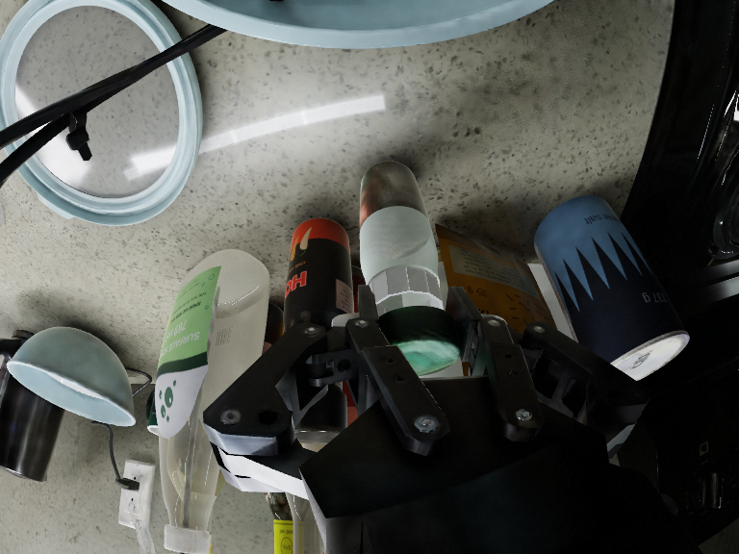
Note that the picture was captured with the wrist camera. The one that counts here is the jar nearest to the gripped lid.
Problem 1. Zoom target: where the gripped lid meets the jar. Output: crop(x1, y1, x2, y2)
crop(350, 220, 520, 390)
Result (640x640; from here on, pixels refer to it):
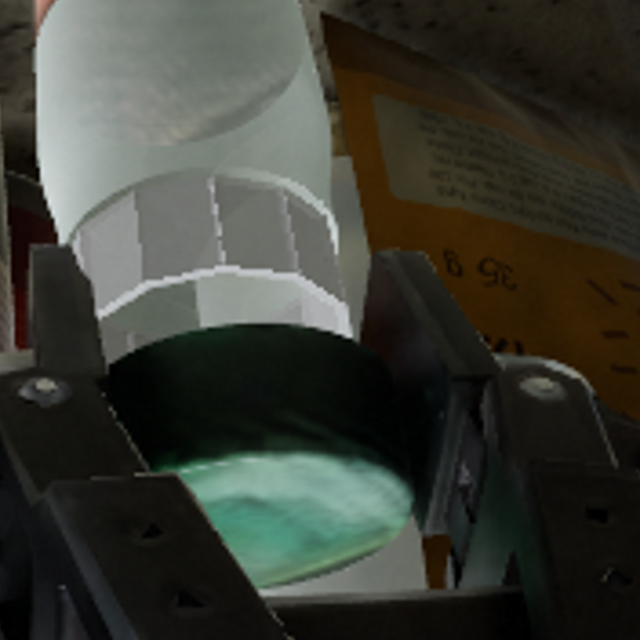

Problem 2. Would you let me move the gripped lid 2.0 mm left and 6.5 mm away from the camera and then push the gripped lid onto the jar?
Not yet. That move goes the wrong way. Move the gripped lid 2.0 mm left and 6.5 mm towards the camera. Then slide it straight on.

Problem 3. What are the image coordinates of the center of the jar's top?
x=212, y=353

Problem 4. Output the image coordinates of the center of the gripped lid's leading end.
x=236, y=410

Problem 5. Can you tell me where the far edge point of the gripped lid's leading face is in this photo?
x=245, y=482

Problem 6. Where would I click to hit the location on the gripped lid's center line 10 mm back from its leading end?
x=243, y=480

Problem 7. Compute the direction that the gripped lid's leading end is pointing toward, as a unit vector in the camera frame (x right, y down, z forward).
[-0.03, -0.78, 0.62]

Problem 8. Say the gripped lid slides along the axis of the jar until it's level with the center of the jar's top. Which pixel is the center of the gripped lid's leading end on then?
x=231, y=378
